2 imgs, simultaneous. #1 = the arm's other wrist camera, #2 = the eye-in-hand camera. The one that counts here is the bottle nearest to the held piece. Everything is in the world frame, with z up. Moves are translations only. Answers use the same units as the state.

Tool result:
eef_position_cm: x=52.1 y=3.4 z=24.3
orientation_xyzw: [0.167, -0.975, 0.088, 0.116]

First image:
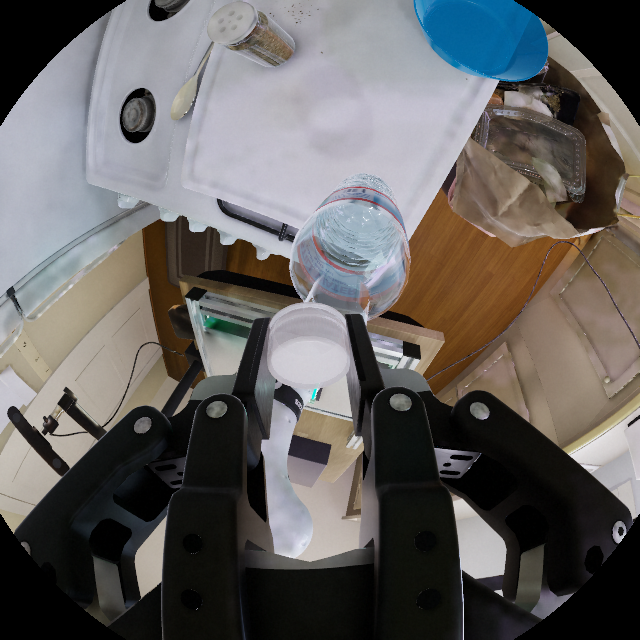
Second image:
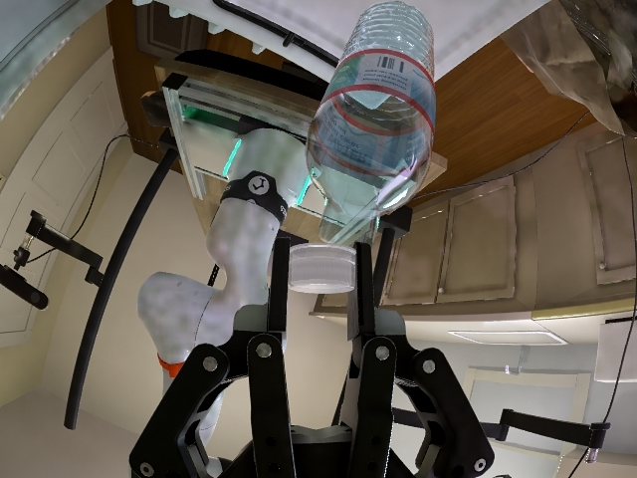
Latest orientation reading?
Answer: [0.167, -0.975, 0.088, 0.116]
